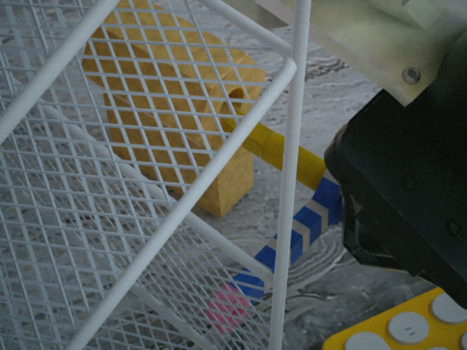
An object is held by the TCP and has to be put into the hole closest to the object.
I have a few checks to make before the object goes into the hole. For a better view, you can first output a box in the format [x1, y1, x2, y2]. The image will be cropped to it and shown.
[180, 60, 290, 170]
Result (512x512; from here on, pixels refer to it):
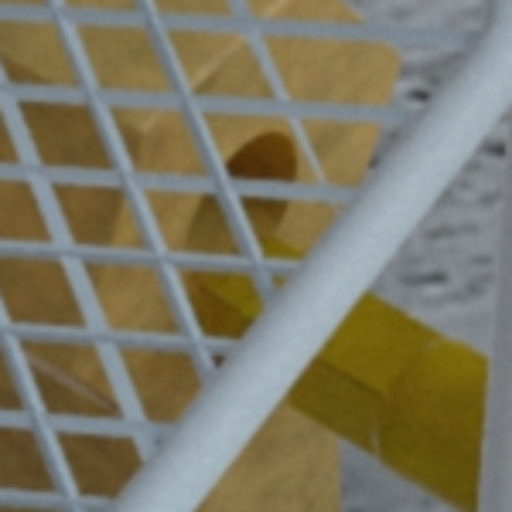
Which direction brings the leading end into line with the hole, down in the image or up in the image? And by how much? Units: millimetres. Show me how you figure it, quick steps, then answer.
Leading end at (221,285), hole at (240,213)
Gap along the axis ≈ 0.1 mm
Pushed straight in, it lands at (220,284)
Its miss has a component of 72.4 px down in the image
Scale that way ≈ 12.19 px/mm
Offset = 72.4 / 12.19 = 5.9 mm
So: Up, 5.9 mm
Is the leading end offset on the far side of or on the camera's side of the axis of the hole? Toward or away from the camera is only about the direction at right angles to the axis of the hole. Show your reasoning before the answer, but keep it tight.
Leading end at (221,285), hole at (240,213)
Gap along the axis ≈ 0.1 mm
Pushed straight in, it lands at (220,284)
Its miss has a component of 18.0 px away from the camera
Scale that way ≈ 5.45 px/mm
Offset = 18.0 / 5.45 = 3.3 mm
So: Far side
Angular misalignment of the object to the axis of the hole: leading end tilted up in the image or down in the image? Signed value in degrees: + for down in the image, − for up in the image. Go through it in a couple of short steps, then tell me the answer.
Leading end at (221,285)
20 mm back along its center line: (412,398)
If it were straight, that would be at (414,394)
The difference has a component of 3.8 px down in the image
At about 12.36 px/mm, that's 3.8 / 12.36 = 0.3 mm
Its rear end leans asin(0.3 / 20) = 1° that way, so its leading end points up in the image
So: -1
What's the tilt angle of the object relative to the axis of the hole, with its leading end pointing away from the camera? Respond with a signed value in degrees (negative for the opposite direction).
0
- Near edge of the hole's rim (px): (204,192)
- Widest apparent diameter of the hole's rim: 181 px
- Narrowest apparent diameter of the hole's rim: 81 px
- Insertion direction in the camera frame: [-0.78, -0.46, 0.42]
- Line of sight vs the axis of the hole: 63°
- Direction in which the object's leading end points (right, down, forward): [-0.77, -0.48, 0.42]
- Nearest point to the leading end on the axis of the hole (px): (241,213)
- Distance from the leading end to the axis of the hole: 6.8 mm
